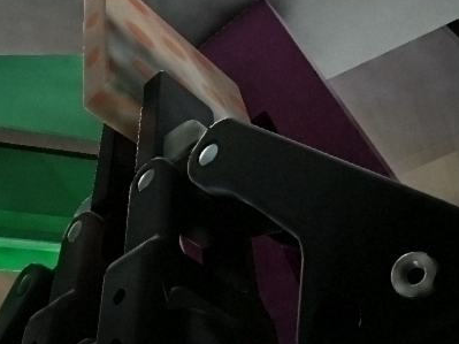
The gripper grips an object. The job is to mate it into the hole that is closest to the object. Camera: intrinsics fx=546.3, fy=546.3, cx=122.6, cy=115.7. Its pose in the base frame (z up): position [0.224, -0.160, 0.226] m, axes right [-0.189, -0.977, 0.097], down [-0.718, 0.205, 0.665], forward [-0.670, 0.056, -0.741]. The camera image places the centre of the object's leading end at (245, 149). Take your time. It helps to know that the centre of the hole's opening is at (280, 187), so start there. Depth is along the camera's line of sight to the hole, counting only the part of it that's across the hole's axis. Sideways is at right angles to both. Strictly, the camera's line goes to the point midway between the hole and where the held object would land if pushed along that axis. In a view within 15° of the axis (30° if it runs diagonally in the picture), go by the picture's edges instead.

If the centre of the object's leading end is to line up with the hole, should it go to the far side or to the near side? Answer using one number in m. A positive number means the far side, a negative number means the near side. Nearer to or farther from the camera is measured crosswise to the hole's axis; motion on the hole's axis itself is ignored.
-0.014
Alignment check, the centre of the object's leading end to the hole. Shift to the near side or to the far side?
Near side
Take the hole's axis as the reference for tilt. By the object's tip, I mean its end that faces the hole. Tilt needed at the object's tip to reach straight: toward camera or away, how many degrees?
Away, 5°
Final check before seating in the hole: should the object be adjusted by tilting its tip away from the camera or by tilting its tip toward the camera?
It should be adjusted by tilting its tip 5° away from the camera.
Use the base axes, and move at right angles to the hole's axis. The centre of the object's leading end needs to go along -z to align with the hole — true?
No
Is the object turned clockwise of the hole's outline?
Yes.
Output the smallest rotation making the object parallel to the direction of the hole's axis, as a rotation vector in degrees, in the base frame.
[2, -3, -5]
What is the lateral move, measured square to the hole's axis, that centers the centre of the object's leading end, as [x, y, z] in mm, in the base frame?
[1.5, -2.4, 13.8]
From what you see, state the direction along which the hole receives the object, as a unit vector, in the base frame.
[-0.85, -0.53, 0.00]
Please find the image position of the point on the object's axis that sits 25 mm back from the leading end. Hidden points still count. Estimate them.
(199, 115)
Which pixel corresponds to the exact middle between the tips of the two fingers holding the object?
(157, 116)
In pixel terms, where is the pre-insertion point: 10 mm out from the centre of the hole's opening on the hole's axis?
(265, 174)
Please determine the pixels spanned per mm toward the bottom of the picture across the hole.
2.8
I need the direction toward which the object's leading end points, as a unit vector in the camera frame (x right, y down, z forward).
[0.75, 0.49, 0.45]
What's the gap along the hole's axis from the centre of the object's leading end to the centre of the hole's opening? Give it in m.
0.012 m
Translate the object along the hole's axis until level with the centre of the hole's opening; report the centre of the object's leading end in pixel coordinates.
(262, 163)
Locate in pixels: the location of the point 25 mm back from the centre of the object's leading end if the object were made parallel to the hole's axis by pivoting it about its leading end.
(205, 115)
